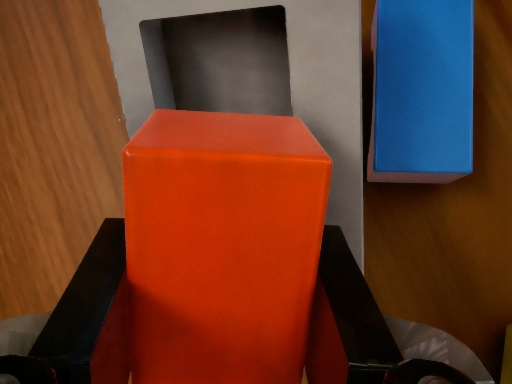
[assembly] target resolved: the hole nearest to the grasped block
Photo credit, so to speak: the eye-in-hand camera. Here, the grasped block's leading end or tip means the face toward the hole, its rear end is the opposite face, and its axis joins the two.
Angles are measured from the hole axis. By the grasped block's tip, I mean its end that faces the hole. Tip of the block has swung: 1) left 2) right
1
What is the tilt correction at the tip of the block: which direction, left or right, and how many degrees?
Right, 5°
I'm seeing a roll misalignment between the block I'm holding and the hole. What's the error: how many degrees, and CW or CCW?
10° CW
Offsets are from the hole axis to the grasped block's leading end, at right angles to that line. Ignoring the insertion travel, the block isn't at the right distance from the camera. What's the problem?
It's too far from the camera.
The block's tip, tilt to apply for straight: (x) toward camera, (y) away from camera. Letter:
x
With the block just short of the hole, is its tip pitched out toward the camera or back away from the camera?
Back away from the camera
